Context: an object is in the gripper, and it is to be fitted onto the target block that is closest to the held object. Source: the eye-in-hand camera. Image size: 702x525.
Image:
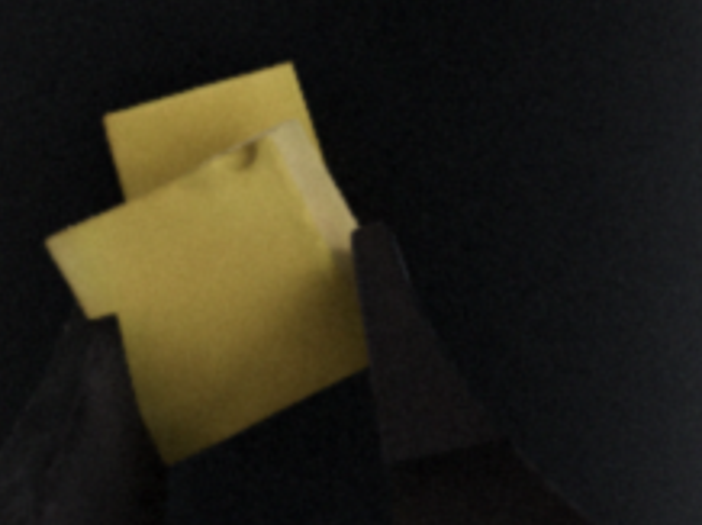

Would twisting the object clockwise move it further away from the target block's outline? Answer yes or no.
No
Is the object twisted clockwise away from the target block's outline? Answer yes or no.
No
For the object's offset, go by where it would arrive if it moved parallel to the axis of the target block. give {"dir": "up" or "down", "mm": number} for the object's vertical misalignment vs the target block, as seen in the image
{"dir": "down", "mm": 13}
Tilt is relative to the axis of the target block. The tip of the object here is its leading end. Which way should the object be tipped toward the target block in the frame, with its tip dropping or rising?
dropping
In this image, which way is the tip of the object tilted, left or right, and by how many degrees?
Right, 9 degrees
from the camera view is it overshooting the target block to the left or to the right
to the right
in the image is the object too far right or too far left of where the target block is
too far right
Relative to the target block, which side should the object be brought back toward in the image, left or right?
Left
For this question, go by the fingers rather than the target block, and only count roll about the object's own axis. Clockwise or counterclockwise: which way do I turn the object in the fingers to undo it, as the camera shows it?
clockwise
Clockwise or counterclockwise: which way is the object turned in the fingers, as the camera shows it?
counterclockwise
